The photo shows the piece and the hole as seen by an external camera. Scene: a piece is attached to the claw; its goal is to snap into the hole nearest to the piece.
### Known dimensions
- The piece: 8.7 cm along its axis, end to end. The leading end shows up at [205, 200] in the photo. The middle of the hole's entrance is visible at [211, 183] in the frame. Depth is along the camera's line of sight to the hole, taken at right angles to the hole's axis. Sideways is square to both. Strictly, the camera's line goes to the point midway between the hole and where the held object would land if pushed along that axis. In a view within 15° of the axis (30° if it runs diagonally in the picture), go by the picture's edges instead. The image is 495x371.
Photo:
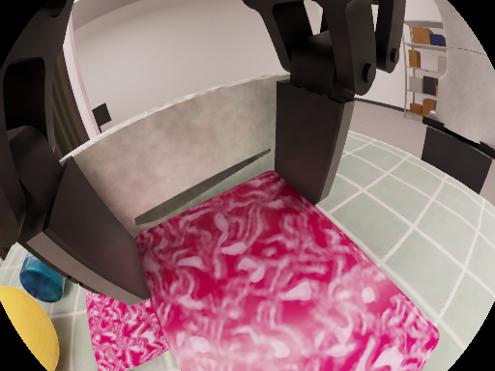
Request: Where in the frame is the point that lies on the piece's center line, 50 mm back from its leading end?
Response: [300, 332]
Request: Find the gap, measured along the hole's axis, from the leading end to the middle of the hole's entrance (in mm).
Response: 4.3 mm
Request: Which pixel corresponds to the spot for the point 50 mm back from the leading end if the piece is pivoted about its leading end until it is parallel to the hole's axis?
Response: [333, 300]
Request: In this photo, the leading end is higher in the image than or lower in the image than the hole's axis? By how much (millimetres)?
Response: lower, 6.0 mm
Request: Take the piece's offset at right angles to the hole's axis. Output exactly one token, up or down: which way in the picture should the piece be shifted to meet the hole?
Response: up
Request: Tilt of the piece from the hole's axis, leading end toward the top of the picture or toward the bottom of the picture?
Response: up
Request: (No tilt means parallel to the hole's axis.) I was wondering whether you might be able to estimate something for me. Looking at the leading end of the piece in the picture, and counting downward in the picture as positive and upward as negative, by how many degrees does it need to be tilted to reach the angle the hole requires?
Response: +13°
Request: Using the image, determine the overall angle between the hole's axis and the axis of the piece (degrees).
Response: 15 deg
